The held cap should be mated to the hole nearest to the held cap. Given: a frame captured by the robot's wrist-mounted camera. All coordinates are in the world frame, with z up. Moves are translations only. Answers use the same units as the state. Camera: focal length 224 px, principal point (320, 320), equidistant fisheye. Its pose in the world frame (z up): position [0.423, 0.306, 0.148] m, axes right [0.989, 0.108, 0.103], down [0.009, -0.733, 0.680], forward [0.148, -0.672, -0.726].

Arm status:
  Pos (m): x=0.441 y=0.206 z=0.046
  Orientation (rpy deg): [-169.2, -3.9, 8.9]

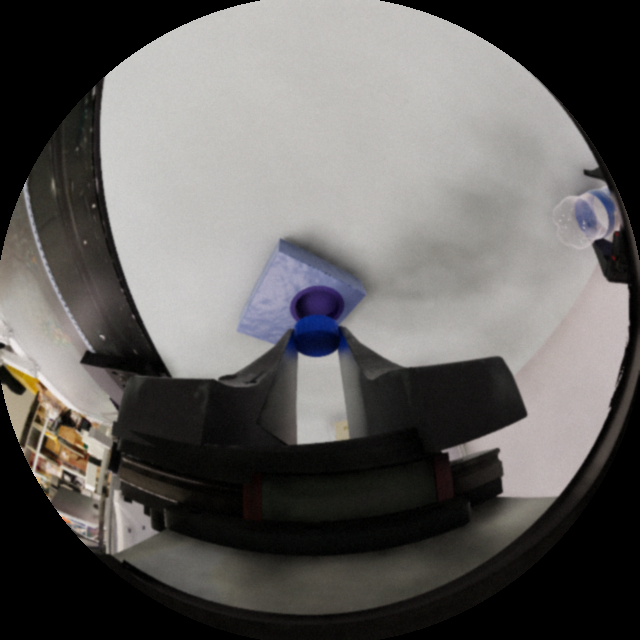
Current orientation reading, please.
[-169.2, -3.9, 8.9]

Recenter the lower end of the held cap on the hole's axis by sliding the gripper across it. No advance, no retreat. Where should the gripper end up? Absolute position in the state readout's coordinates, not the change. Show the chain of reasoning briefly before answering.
Now at x=0.441 y=0.206 z=0.046
Move by x=0.003 y=0.001 z=0.000
x: 0.441 + 0.003 = 0.444
y: 0.206 + 0.001 = 0.207
z: 0.046 + 0.000 = 0.046
Answer: x=0.444 y=0.207 z=0.046

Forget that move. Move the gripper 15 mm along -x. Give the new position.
x=0.426 y=0.206 z=0.046
